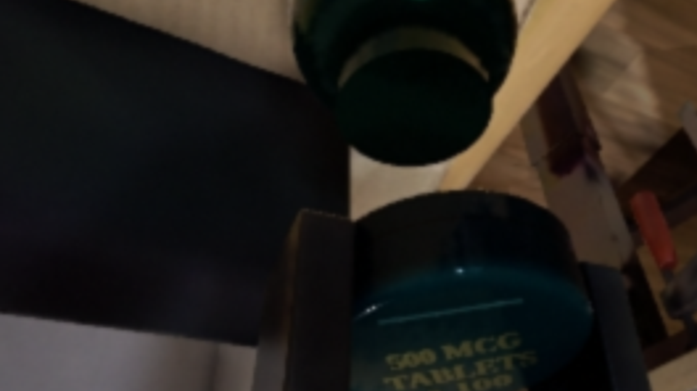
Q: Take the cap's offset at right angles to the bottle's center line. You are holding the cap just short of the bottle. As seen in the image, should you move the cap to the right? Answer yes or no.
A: No
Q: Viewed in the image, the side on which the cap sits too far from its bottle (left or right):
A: Right
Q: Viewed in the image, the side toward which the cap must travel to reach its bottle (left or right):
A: Left
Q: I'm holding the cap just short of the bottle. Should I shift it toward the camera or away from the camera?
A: I should shift it toward the camera.
